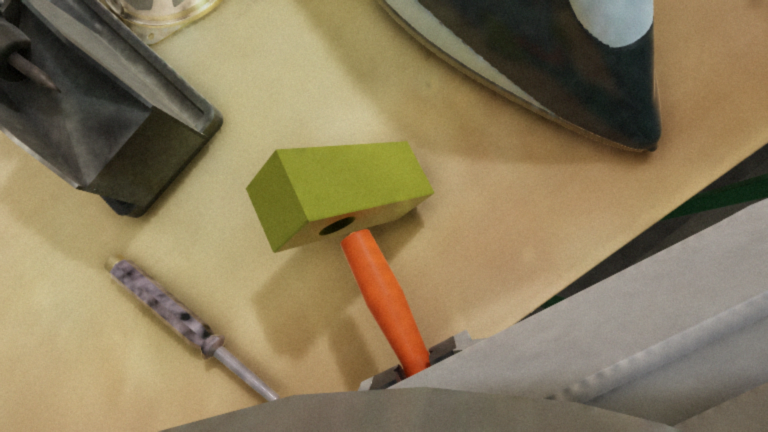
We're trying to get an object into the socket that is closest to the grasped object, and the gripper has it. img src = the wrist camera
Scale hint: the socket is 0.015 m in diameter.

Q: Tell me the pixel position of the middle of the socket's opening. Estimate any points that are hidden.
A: [337, 226]

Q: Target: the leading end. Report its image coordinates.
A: [352, 232]

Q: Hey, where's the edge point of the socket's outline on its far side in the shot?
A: [339, 229]

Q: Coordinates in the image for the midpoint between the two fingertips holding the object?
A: [425, 374]

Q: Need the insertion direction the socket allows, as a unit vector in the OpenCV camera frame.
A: [-0.44, -0.88, 0.20]

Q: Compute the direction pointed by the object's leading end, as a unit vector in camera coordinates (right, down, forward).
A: [-0.45, -0.86, 0.25]

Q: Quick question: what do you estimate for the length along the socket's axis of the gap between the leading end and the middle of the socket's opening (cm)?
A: 0.46

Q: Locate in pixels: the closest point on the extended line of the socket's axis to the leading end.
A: [342, 237]

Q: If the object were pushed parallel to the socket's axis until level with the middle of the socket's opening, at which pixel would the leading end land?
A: [346, 221]

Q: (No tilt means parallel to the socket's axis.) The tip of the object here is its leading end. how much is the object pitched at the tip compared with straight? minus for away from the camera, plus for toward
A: -3°
